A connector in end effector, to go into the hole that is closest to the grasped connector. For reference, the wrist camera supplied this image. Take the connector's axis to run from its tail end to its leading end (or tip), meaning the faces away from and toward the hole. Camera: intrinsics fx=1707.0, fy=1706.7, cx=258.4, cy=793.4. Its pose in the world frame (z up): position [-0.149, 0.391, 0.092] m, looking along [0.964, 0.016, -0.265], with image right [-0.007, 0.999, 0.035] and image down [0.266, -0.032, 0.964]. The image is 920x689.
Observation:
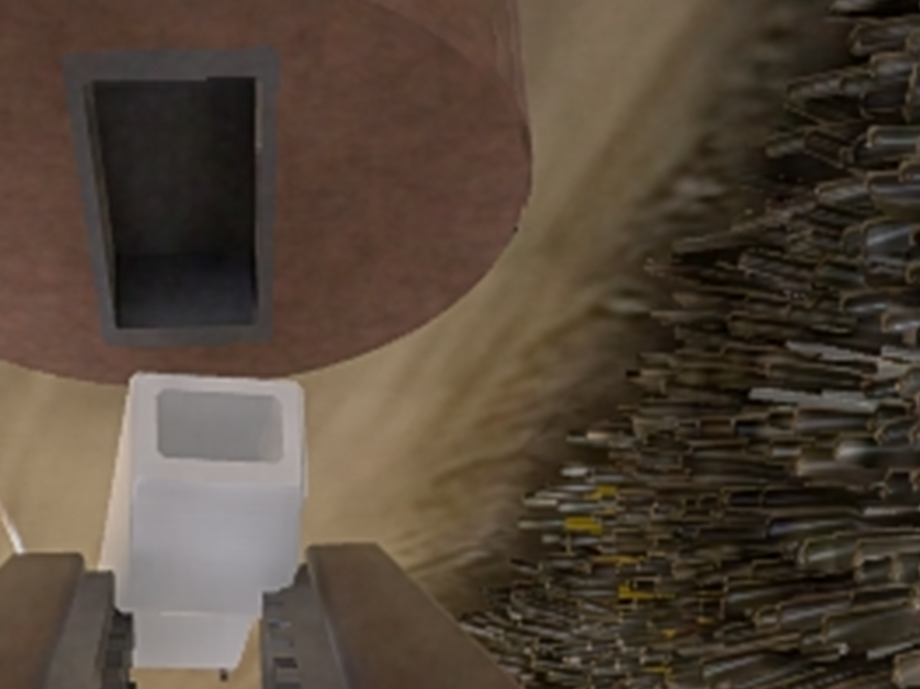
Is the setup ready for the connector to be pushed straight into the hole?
No. Tilt the connector's tail end 3 deg away from the camera, pivoting on its leading end. Roll it 9 deg counterclockwise, as seen from its tail end. Then push it straight in.
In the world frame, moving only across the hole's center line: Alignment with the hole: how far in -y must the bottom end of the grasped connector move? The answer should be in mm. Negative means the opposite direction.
0.1
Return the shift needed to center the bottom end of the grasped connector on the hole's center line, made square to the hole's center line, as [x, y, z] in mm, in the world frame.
[-0.4, -0.1, 0.0]
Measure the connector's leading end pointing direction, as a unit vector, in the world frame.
[0.06, 0.00, -1.00]
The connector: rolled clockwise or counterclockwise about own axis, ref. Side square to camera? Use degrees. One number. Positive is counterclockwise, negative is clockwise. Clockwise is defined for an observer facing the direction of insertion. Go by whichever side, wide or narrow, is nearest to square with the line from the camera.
-8
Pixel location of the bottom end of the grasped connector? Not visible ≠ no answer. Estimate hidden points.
(188, 489)
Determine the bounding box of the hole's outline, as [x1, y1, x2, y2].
[80, 77, 261, 329]
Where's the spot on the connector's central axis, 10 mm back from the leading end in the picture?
(192, 633)
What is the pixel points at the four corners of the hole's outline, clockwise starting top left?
(80, 81), (261, 77), (258, 325), (115, 329)
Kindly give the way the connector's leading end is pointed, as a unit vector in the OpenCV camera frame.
[-0.04, -0.95, 0.32]
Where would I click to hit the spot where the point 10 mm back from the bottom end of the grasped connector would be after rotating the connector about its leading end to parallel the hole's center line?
(192, 637)
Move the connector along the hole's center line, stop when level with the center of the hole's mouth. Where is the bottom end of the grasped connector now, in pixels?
(181, 221)
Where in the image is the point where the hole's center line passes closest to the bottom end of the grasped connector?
(187, 486)
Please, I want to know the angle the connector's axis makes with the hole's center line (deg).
3 deg
